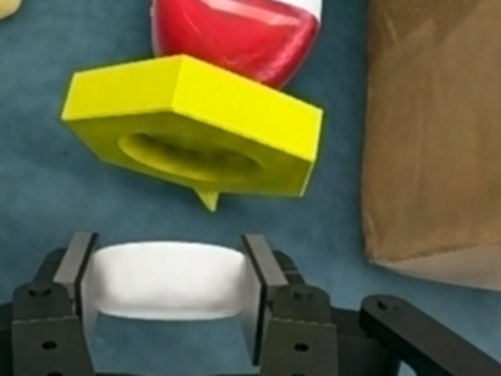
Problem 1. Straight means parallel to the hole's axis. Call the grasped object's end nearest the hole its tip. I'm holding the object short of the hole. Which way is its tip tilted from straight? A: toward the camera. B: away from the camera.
B

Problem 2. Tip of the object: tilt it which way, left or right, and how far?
11° to the right

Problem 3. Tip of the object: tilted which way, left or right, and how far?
11° to the left

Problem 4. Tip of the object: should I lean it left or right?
Right.
